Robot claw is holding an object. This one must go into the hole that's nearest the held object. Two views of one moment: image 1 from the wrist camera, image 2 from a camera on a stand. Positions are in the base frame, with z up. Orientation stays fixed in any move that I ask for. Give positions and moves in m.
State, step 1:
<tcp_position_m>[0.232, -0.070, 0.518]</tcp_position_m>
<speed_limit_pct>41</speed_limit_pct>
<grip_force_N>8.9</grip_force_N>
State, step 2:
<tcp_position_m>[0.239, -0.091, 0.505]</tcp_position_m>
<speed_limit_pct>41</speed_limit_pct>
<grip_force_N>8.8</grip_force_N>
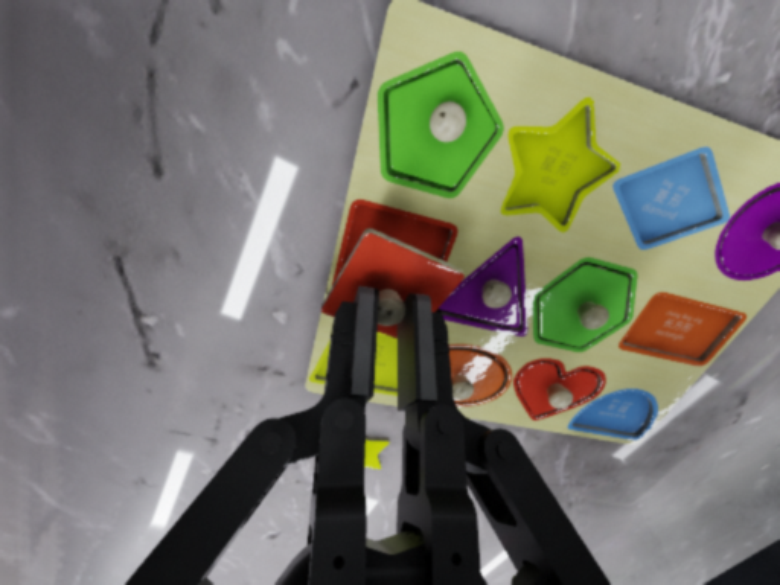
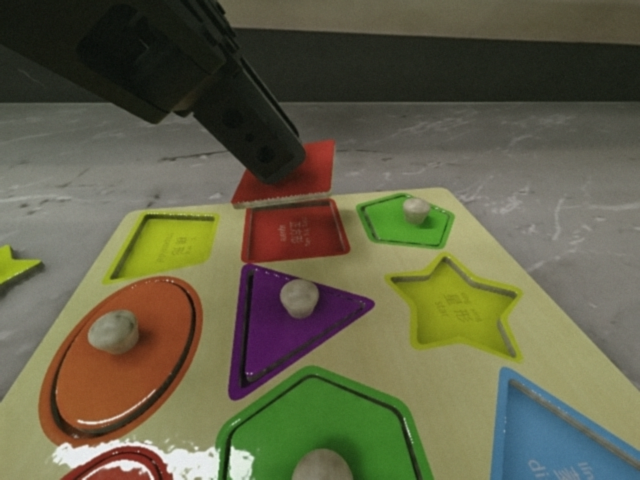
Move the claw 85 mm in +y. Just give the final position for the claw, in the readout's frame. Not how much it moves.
[0.239, -0.006, 0.505]
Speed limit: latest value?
41%
